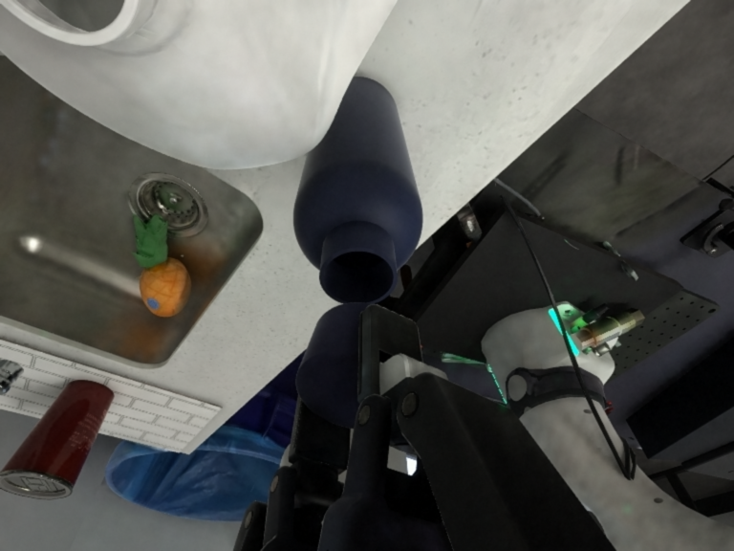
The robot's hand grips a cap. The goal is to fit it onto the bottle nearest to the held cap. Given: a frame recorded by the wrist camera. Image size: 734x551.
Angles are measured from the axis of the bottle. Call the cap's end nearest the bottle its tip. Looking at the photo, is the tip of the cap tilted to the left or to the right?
To the right.

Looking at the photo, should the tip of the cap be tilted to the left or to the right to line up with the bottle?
To the left.

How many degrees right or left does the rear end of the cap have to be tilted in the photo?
10° right.

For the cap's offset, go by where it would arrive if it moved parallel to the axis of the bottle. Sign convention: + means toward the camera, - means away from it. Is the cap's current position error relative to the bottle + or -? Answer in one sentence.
The error is -.

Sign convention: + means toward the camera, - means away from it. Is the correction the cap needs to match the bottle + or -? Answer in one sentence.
The correction is +.

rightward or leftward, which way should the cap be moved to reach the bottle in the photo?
leftward

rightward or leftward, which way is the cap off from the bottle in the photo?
rightward

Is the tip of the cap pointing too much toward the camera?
No
